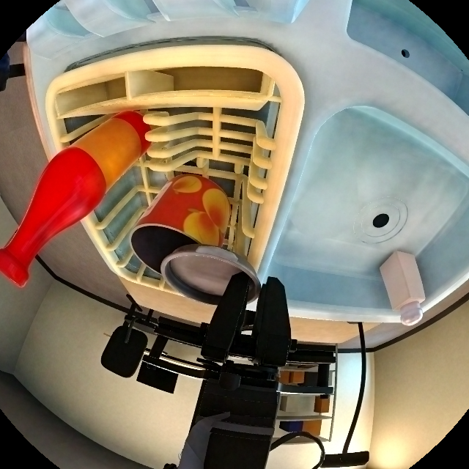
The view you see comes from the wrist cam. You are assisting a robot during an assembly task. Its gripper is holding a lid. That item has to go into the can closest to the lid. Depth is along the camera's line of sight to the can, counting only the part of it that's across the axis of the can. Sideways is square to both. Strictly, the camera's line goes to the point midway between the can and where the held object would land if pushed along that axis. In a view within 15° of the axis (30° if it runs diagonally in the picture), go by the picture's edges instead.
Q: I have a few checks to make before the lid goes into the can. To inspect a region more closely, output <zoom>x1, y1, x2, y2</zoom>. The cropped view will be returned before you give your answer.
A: <zoom>80, 170, 350, 440</zoom>
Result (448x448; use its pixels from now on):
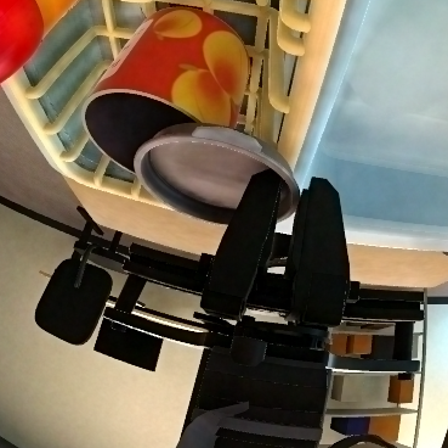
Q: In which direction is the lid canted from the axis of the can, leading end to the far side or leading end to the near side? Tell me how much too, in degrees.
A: Far side, 2°
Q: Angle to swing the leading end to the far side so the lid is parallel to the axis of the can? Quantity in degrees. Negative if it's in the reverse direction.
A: -2
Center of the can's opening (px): (150, 145)
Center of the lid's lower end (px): (219, 172)
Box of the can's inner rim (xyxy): [85, 92, 222, 185]
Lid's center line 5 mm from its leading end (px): (216, 183)
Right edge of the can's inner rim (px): (220, 172)
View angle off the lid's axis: 59°
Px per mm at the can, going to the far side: 1.3
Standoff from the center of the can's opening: 2.4 mm
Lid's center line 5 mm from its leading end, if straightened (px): (216, 183)
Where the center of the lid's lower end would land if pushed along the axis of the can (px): (220, 167)
